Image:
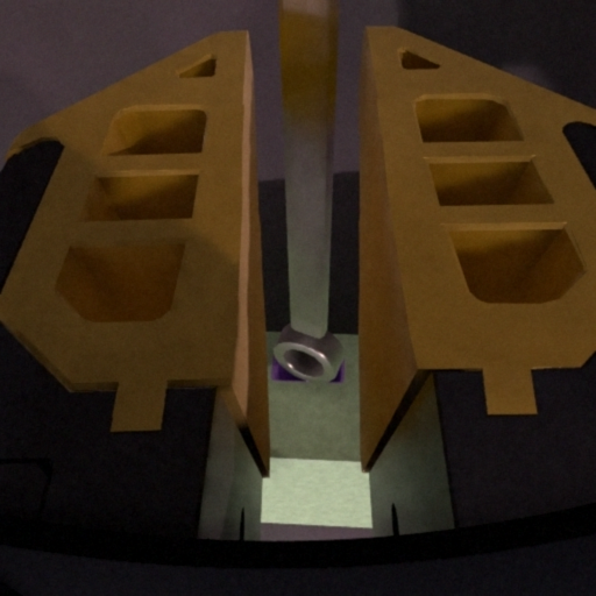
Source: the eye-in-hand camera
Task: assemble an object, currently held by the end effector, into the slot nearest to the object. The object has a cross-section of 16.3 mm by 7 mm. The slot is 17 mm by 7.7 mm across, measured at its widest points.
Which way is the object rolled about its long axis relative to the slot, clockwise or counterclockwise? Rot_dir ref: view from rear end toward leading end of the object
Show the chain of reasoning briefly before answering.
Across its leading end, its midline runs from (291, 363) to (326, 376)
Matched to the slot, that would run from (290, 369) to (327, 370)
So it's rolled about 20° clockwise
Final answer: Clockwise
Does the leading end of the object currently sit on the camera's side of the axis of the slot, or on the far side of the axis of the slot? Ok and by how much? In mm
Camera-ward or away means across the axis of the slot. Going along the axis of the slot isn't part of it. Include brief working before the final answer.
Leading end at (309, 370), slot at (308, 367)
Gap along the axis ≈ 1.8 mm
Pushed straight in, it lands at (309, 373)
Its miss has a component of 5.8 px towards the camera
Scale that way ≈ 3.4 px/mm
Offset = 5.8 / 3.4 = 1.7 mm
Final answer: Camera's side, 1.7 mm
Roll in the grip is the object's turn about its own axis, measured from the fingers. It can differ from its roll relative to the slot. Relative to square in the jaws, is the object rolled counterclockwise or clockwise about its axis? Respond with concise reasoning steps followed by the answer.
Across its leading end, its midline runs from (291, 363) to (326, 376)
Square in the fingers, that would run from (290, 370) to (327, 369)
So it's rolled about 25° clockwise
Final answer: Clockwise
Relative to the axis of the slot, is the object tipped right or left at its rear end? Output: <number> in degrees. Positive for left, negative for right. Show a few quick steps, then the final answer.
Leading end at (309, 370)
50 mm back along its center line: (309, 235)
If it were straight, that would be at (306, 231)
The difference has a component of 3.1 px right
At about 5.29 px/mm, that's 3.1 / 5.29 = 0.6 mm
Its rear end leans asin(0.6 / 50) = 1° that way, so its leading end points left
Final answer: -1
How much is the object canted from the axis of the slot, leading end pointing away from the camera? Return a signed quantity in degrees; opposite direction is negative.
1
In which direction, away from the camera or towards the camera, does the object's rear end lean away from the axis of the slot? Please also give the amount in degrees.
Towards, 1°
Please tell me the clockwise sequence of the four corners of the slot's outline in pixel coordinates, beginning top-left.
(275, 353), (342, 356), (341, 382), (273, 379)
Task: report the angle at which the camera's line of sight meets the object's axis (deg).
30°
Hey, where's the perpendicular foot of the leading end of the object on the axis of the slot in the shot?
(308, 364)
